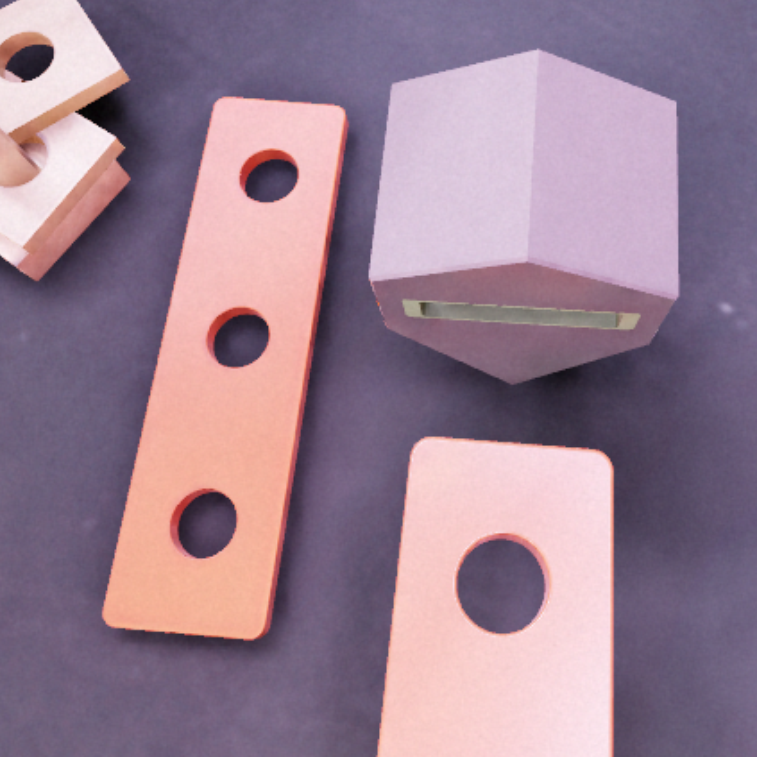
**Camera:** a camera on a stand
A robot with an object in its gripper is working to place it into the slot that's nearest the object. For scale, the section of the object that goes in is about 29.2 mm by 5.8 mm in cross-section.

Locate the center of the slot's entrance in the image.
[520, 315]

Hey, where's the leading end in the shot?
[511, 446]

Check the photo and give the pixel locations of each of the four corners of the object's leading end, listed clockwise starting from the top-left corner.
[415, 434], [610, 448], [604, 457], [415, 443]

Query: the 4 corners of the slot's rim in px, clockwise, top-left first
[418, 301], [624, 314], [617, 328], [422, 316]

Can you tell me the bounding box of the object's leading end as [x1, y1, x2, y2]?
[415, 434, 610, 457]

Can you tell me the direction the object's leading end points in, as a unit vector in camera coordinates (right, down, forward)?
[0.05, -0.89, 0.45]

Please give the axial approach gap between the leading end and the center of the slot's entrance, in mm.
21 mm

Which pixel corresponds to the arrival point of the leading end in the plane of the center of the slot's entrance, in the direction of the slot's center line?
[519, 307]

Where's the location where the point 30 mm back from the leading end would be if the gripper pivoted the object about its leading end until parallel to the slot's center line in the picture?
[499, 676]

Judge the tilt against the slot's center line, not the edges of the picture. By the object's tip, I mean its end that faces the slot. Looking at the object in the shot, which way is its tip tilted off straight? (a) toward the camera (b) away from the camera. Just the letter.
b

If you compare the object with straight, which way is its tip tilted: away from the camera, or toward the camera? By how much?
Away from the camera, 4 degrees

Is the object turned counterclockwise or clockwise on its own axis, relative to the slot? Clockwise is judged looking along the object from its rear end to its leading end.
Clockwise

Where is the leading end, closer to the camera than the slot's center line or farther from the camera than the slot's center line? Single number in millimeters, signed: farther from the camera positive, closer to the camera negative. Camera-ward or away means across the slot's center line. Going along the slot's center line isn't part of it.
-4

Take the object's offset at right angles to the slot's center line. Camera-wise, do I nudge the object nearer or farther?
farther

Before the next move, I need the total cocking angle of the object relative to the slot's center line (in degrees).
4°
